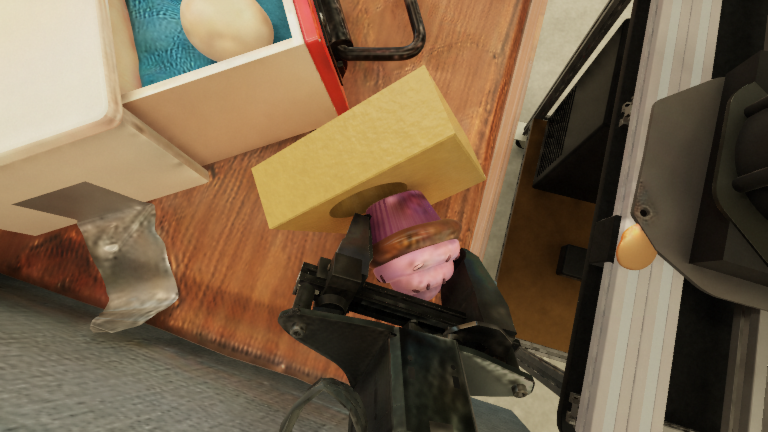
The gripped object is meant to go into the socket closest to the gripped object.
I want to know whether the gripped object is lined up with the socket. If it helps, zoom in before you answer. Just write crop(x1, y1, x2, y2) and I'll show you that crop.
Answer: crop(270, 170, 460, 360)
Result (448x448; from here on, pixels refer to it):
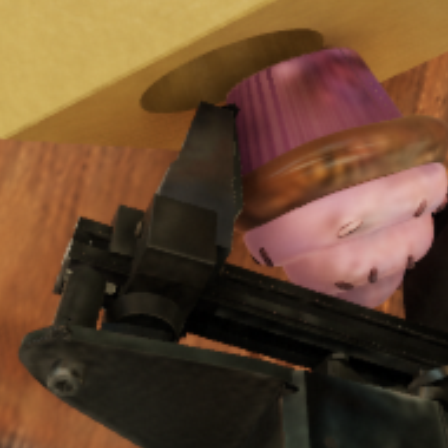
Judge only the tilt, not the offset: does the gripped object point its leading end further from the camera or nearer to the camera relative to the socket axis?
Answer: Nearer
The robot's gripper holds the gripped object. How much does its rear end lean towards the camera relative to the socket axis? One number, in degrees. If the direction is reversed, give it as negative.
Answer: -2
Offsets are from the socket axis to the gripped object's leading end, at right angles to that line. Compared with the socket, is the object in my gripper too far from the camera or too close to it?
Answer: It's too far from the camera.
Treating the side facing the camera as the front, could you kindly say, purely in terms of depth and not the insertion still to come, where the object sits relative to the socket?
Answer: Behind it
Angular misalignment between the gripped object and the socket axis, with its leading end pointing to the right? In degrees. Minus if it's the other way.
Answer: 1
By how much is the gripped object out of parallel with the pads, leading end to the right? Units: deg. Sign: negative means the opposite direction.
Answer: -35
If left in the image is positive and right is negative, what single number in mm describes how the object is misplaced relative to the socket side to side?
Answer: -11 mm
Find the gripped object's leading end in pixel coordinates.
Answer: (290, 73)
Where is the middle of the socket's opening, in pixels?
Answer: (233, 73)
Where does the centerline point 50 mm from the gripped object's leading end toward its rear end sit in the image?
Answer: (370, 293)
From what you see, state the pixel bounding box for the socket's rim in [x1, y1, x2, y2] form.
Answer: [139, 28, 324, 113]
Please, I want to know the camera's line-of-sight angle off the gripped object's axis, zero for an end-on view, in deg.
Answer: 78 deg
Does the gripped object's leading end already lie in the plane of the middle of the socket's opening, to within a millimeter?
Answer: Yes
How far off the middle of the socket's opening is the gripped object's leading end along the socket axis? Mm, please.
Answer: 1 mm
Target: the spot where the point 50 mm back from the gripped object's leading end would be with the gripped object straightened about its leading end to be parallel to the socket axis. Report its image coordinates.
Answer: (375, 291)
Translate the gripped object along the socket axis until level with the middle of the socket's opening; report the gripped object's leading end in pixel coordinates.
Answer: (289, 70)
